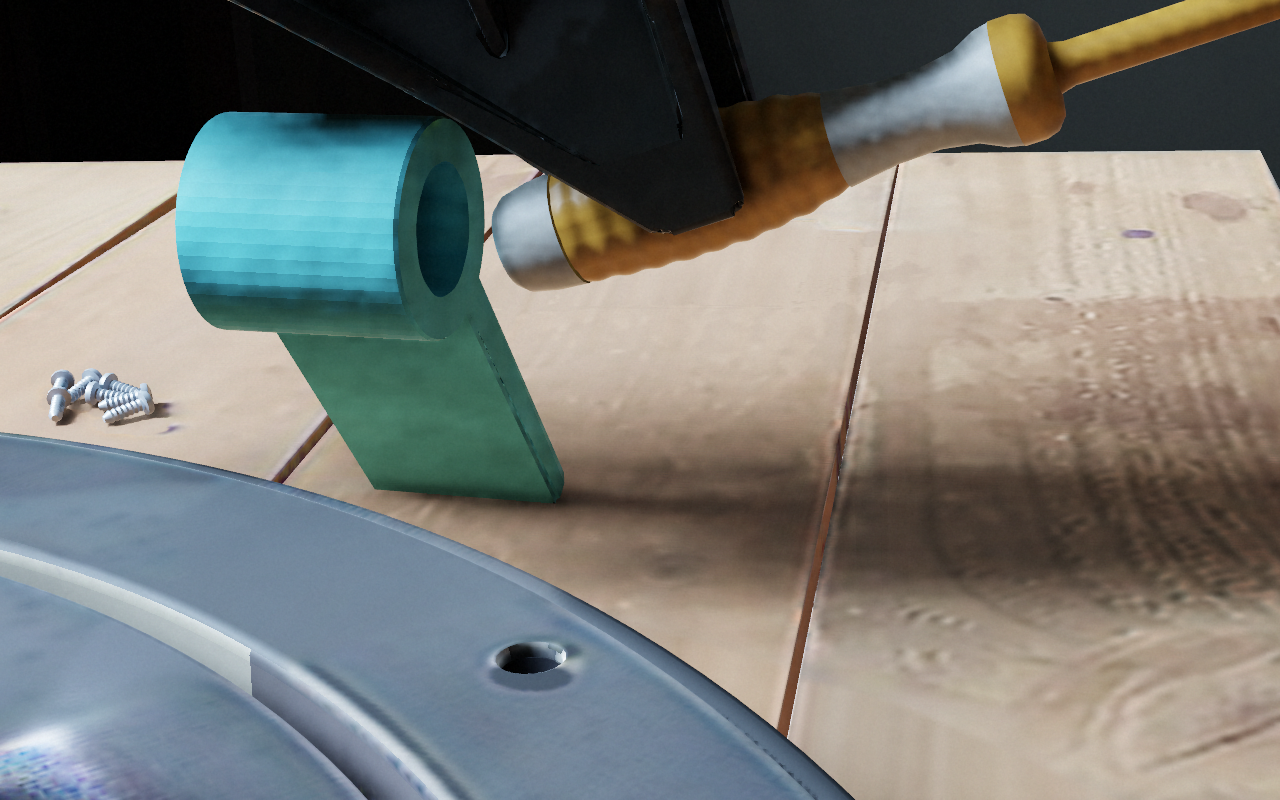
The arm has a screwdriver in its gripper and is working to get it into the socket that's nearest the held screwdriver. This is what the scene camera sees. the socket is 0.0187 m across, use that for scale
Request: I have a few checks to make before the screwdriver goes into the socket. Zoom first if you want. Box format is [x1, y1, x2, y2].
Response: [340, 0, 980, 640]
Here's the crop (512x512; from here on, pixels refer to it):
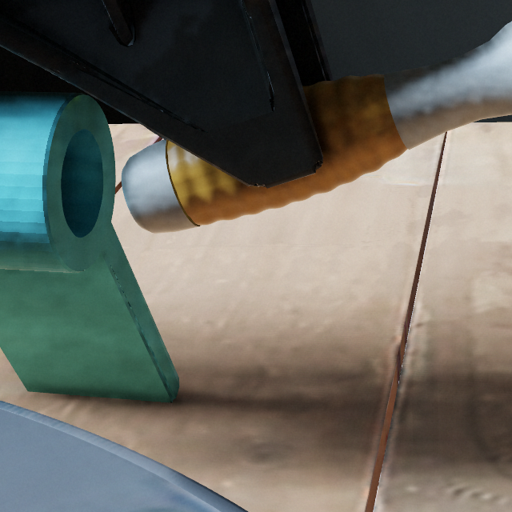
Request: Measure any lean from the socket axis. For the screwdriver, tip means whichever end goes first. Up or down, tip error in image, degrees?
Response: Down 19°
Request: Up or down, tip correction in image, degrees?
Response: Up 19°
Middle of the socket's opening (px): (82, 183)
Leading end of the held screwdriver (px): (133, 198)
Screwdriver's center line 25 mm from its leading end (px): (267, 154)
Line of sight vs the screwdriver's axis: 71 degrees
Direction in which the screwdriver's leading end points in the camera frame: [-0.92, 0.27, 0.29]
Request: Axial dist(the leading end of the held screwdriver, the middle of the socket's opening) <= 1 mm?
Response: No
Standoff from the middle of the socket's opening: 9.6 mm
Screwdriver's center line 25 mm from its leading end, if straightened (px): (273, 204)
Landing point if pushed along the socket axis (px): (81, 196)
